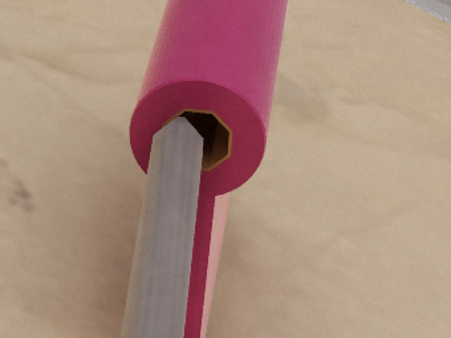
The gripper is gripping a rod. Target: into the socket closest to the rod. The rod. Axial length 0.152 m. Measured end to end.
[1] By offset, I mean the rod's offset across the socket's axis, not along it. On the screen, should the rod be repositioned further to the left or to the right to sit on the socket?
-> It should be repositioned further to the right.
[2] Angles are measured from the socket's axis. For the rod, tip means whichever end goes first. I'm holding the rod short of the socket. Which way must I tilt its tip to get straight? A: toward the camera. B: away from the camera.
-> A
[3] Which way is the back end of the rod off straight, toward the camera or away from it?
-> Toward the camera, by 2°.
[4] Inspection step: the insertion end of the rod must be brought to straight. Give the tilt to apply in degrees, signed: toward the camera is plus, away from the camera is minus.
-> 2°
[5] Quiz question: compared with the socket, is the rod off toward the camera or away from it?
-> Toward it
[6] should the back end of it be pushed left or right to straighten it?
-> left
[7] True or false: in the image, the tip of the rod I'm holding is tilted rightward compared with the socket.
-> False
